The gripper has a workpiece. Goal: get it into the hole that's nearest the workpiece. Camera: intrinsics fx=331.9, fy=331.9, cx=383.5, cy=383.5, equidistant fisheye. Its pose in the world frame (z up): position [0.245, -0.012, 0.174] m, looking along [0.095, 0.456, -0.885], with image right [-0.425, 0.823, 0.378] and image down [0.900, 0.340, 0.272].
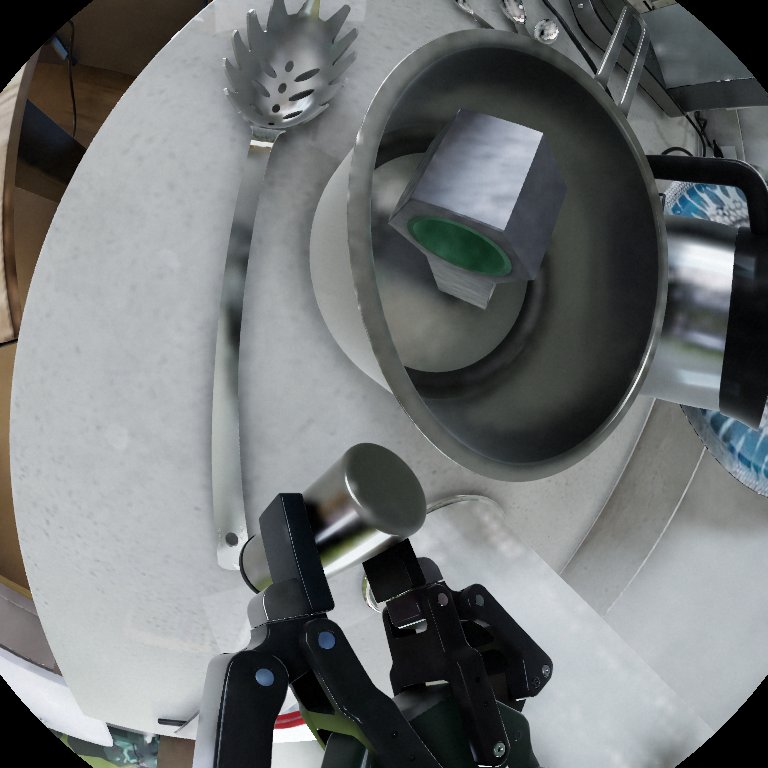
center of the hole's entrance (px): (458, 248)
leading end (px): (390, 485)
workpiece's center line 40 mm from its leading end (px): (318, 536)
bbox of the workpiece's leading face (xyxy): [344, 440, 429, 534]
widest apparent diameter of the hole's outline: 100 px
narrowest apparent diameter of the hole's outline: 35 px
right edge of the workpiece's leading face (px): (428, 516)
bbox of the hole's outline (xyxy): [413, 219, 504, 272]
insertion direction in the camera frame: [0.42, -0.90, -0.10]
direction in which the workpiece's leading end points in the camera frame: [0.63, -0.65, -0.43]
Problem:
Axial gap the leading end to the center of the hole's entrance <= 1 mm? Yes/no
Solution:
no
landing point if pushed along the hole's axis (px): (506, 237)
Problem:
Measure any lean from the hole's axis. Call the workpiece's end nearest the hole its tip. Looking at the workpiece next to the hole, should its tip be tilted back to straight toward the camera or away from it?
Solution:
Its tip should be tilted back away from the camera.
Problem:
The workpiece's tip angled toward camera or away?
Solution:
toward
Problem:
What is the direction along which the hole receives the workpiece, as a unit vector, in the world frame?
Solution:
[-1.00, 0.00, 0.00]
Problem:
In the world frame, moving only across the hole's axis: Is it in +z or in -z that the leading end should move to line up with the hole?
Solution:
-z
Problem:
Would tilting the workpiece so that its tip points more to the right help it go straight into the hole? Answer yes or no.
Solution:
no
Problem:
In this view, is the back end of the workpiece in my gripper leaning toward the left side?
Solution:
Yes
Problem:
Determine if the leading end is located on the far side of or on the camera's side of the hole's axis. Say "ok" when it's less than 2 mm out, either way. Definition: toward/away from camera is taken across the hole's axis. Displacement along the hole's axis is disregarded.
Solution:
camera's side
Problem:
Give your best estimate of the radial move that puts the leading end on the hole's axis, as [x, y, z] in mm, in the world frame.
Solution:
[0.0, 2.6, -27.8]
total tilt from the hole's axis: 27 degrees
